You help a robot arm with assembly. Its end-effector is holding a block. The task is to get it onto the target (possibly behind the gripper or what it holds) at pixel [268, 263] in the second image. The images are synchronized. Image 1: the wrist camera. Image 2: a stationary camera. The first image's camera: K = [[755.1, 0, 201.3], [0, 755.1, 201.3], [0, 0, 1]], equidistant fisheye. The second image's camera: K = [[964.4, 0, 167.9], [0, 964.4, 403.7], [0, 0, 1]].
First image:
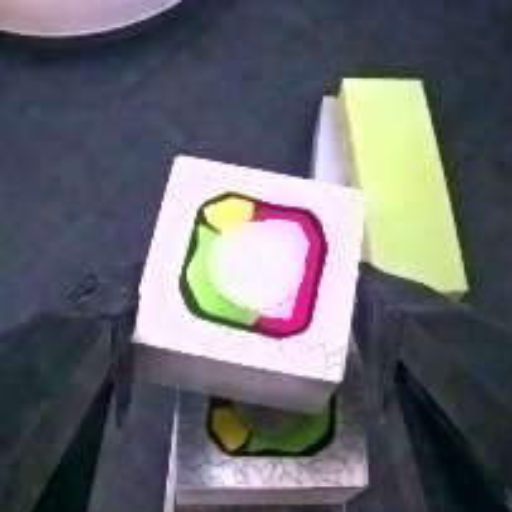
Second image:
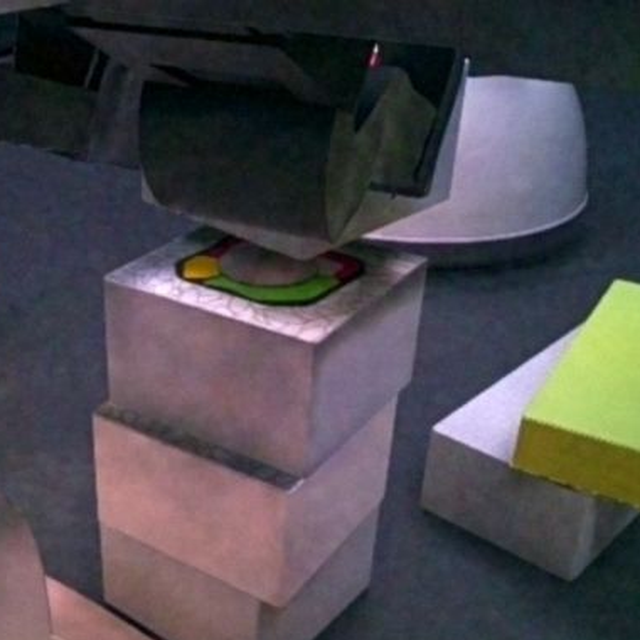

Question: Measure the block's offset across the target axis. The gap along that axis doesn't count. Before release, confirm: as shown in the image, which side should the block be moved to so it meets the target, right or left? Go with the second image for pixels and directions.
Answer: Left

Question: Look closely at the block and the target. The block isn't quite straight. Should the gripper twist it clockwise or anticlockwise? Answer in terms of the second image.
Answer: anticlockwise

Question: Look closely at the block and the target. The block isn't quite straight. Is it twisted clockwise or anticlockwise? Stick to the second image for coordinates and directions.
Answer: clockwise

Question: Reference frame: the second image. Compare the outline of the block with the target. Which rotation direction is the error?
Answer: Clockwise

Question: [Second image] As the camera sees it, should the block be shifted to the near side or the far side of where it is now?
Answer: the near side
